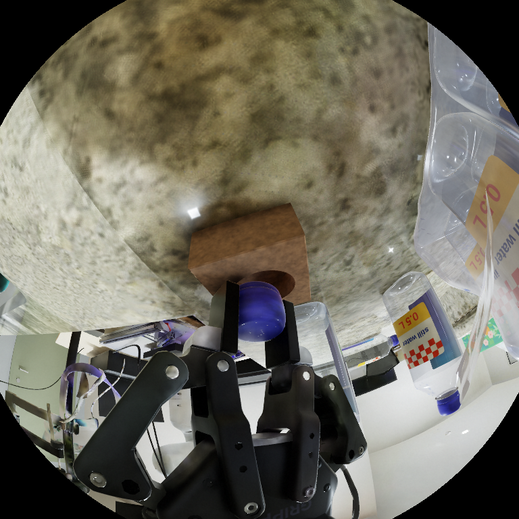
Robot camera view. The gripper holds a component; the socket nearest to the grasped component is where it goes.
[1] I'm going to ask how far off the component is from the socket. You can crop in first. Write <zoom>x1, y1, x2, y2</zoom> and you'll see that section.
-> <zoom>160, 180, 320, 340</zoom>
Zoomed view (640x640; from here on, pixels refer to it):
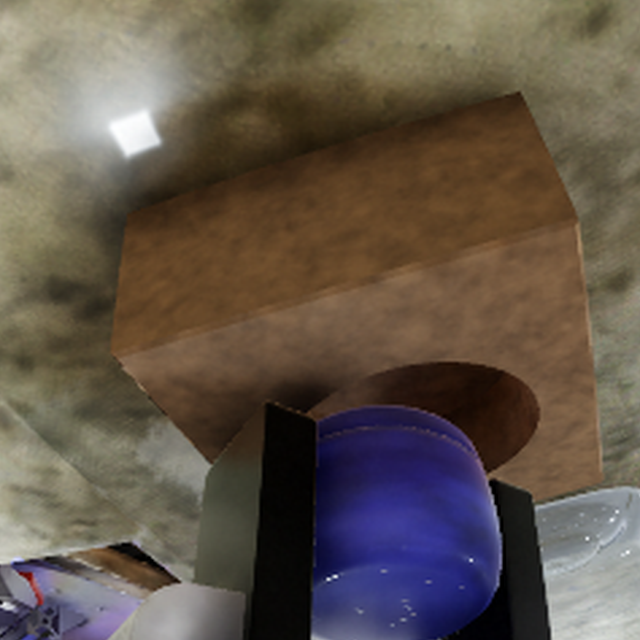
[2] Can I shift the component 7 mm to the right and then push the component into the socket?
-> Not yet. Tilt the component's back end 3 degrees to the right and 9 degrees away from the viewer, pivoting on its leading end. Then make that move, and guide it straight in.
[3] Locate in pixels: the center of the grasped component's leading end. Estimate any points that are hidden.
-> [376, 468]
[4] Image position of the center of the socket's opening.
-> [418, 437]
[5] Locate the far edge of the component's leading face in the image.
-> [387, 525]
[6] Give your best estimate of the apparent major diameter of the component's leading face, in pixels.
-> 202
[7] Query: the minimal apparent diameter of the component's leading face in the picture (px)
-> 125
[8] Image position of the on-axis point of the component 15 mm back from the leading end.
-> [383, 556]
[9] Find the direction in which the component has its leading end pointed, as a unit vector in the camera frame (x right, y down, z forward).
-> [-0.08, -0.65, 0.76]
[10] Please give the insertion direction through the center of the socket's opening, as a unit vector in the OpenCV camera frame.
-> [-0.14, -0.75, 0.64]
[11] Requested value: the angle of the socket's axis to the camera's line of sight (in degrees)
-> 59
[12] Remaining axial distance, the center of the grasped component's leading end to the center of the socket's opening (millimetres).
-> 4 mm
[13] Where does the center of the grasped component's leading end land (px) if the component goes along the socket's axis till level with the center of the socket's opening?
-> [372, 443]
